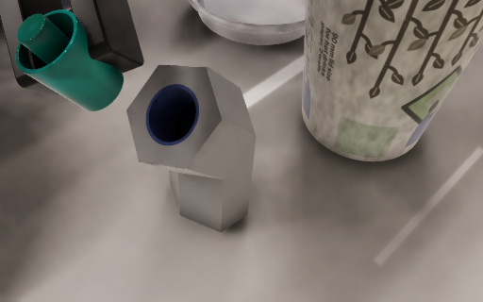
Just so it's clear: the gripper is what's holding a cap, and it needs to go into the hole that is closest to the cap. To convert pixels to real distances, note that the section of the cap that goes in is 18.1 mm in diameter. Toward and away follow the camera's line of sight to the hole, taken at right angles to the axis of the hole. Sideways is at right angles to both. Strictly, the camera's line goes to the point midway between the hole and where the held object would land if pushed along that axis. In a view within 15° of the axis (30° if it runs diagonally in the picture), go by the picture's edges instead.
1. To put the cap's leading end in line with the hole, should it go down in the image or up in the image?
up
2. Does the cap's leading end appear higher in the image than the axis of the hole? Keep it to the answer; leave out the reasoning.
no
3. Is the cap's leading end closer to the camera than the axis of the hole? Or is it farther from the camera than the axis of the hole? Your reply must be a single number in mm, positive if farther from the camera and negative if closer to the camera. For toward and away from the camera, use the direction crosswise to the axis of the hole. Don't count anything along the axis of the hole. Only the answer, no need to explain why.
+2
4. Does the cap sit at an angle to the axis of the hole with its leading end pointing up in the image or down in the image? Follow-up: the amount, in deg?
down, 14°
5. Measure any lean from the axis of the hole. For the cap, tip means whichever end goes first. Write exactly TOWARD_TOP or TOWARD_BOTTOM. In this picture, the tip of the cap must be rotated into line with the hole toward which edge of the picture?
TOWARD_TOP
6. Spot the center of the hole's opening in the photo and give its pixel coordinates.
(171, 114)
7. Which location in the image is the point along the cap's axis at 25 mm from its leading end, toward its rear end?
(38, 34)
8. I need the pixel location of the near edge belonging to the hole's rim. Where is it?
(193, 123)
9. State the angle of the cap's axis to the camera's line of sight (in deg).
51°
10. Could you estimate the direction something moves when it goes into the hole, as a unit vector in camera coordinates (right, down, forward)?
[0.44, 0.18, 0.88]
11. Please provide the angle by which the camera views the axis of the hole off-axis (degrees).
37°
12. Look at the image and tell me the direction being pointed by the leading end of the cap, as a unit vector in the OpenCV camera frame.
[0.40, 0.43, 0.81]
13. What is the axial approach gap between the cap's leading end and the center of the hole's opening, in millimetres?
33 mm
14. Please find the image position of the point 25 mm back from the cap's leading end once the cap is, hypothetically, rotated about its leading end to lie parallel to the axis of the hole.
(31, 58)
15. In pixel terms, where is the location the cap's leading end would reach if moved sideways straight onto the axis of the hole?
(106, 86)
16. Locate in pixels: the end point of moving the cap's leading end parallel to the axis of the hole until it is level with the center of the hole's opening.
(167, 116)
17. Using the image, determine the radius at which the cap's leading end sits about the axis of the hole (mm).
2 mm
